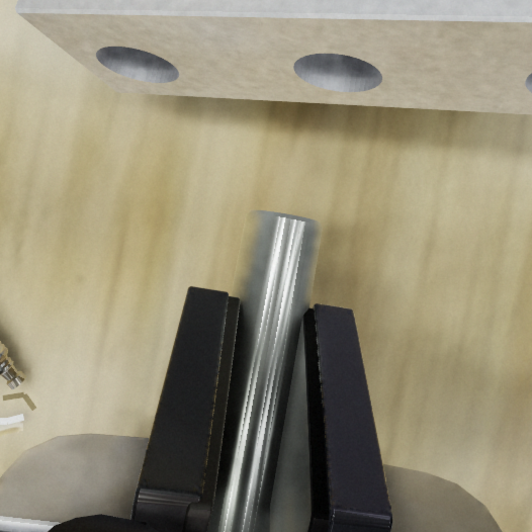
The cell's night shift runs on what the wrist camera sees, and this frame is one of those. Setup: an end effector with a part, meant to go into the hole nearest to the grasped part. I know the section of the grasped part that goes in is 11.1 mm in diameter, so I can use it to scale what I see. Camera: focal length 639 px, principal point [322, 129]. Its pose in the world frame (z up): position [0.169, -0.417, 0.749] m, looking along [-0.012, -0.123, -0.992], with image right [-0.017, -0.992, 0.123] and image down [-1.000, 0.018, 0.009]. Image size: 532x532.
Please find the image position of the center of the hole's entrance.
[337, 73]
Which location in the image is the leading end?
[285, 216]
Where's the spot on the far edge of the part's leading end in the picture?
[285, 219]
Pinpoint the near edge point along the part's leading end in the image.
[284, 213]
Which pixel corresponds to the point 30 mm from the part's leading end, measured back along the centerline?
[245, 441]
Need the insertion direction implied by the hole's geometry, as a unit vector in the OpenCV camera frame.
[0.15, -0.93, 0.33]
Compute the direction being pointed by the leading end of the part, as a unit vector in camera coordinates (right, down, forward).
[0.16, -0.96, 0.22]
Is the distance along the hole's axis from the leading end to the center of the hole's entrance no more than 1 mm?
No
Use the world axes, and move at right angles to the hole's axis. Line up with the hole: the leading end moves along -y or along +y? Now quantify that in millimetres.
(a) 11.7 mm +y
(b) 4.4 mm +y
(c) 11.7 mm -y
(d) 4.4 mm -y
d
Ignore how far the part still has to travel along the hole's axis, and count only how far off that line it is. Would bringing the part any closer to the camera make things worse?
Yes
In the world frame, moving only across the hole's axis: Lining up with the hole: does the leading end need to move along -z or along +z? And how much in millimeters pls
-z, 2.1 mm
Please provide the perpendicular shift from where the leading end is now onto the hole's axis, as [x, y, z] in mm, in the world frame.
[-1.7, -4.4, -2.1]
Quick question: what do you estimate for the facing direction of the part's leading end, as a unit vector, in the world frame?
[0.96, -0.21, -0.21]
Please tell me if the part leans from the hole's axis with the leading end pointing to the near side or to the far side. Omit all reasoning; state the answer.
Near side
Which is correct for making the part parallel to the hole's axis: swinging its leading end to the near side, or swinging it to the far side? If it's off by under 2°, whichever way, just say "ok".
Far side
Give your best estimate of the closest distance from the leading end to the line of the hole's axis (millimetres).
5.2 mm
